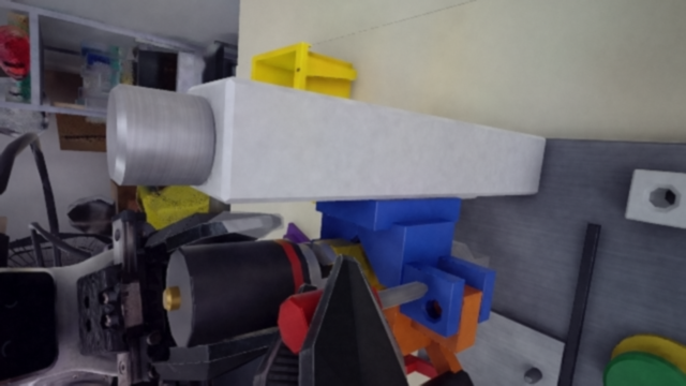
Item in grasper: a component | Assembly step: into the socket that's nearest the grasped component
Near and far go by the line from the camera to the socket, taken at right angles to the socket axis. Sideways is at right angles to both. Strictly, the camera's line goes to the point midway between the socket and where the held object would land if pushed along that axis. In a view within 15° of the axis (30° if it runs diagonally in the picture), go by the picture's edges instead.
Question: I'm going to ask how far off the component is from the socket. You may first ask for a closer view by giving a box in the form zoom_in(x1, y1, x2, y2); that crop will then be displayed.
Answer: zoom_in(330, 220, 460, 350)
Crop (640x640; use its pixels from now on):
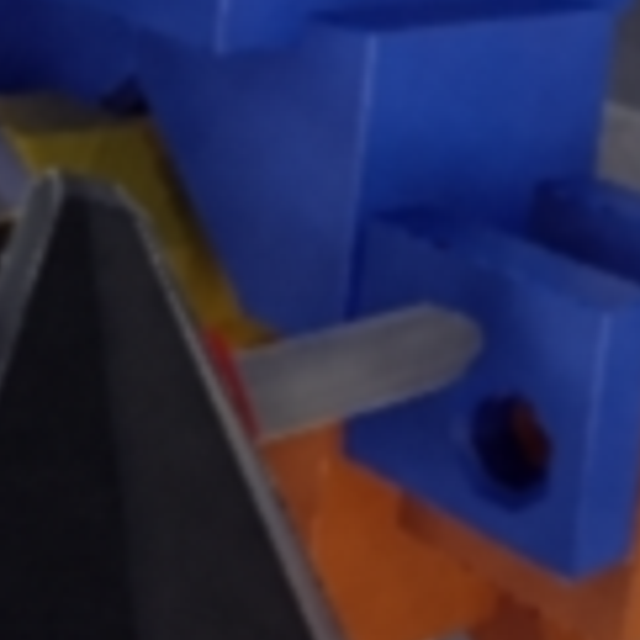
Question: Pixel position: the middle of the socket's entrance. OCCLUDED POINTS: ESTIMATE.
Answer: (500, 445)
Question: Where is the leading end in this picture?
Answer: (470, 334)
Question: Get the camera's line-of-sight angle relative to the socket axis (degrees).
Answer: 41.3
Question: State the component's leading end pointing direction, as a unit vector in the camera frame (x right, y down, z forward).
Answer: [0.75, 0.01, 0.66]
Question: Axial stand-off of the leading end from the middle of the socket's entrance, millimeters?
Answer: 1 mm
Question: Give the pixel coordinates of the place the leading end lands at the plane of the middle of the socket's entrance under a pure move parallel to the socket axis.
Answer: (479, 332)
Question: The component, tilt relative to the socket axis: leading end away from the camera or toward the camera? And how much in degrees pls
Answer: 3.1 degrees away
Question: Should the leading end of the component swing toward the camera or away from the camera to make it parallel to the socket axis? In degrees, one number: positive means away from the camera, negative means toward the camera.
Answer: -3.1
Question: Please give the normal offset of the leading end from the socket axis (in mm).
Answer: 9
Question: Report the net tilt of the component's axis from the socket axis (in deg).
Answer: 3.1
